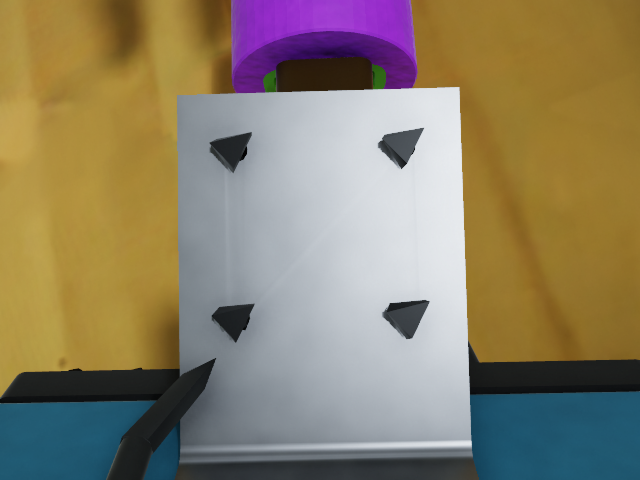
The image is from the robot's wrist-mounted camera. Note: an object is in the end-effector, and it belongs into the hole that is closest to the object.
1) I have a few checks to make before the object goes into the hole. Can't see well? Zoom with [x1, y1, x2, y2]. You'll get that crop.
[230, 0, 430, 200]
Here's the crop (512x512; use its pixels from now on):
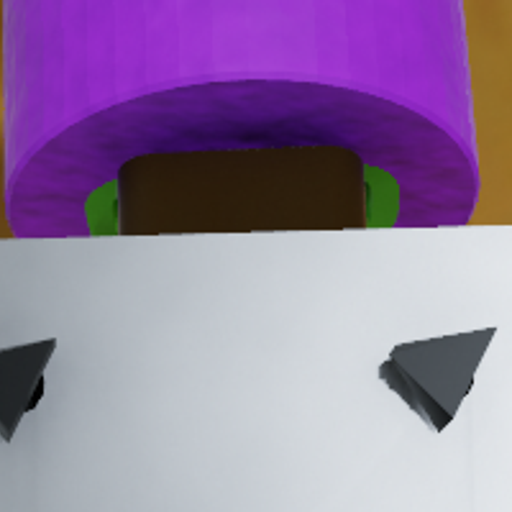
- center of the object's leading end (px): [240, 178]
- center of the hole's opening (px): [242, 212]
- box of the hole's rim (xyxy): [111, 172, 372, 250]
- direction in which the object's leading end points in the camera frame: [-0.02, -0.95, 0.30]
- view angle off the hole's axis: 60°
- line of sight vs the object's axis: 60°
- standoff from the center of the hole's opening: 2.4 mm
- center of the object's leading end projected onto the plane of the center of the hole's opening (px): [239, 156]
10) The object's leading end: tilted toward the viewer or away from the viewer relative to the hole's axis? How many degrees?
0°
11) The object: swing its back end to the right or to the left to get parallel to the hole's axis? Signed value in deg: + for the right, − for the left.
1
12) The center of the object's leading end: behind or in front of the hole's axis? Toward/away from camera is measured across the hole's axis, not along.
in front
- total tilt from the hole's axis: 1°
